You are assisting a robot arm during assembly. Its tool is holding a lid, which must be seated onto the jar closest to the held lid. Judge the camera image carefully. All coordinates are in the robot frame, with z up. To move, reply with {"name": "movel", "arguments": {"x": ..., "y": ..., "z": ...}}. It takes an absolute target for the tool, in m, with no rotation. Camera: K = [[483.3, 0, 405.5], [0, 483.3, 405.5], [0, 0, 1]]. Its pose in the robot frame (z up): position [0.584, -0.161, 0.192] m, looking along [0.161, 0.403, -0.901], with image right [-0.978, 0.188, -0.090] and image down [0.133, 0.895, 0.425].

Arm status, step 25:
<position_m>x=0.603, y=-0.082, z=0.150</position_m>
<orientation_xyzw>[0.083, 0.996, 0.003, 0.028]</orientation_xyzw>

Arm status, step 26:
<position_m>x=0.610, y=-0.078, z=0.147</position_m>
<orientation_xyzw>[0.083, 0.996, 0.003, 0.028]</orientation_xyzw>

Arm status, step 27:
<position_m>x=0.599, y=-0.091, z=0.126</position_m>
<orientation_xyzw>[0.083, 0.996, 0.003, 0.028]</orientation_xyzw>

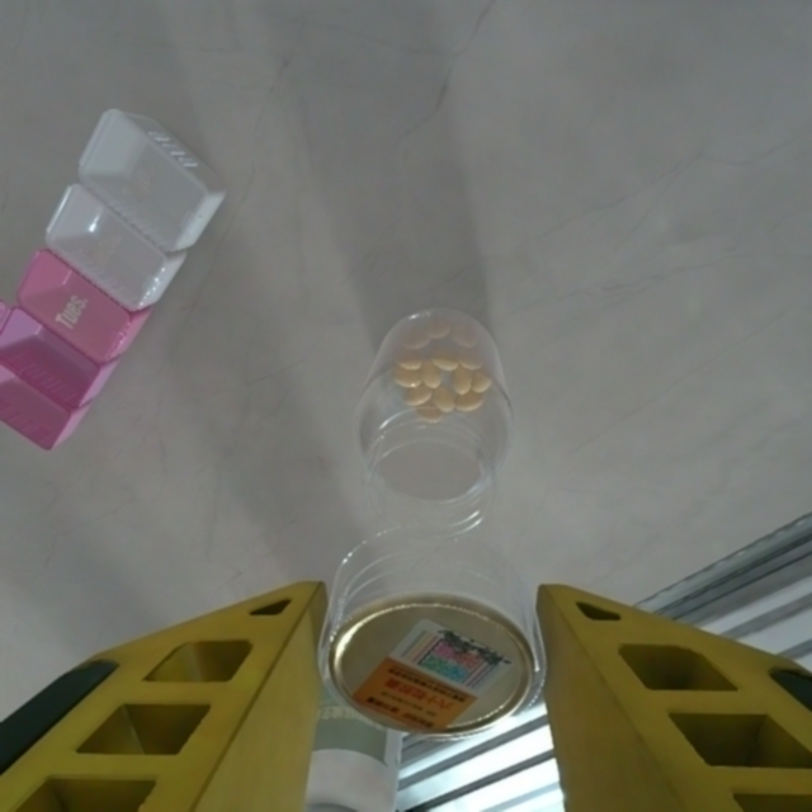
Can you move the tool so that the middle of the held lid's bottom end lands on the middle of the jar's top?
{"name": "movel", "arguments": {"x": 0.601, "y": -0.095, "z": 0.095}}
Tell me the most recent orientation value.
[0.083, 0.996, 0.003, 0.028]
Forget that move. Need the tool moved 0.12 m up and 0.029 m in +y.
{"name": "movel", "arguments": {"x": 0.599, "y": -0.062, "z": 0.246}}
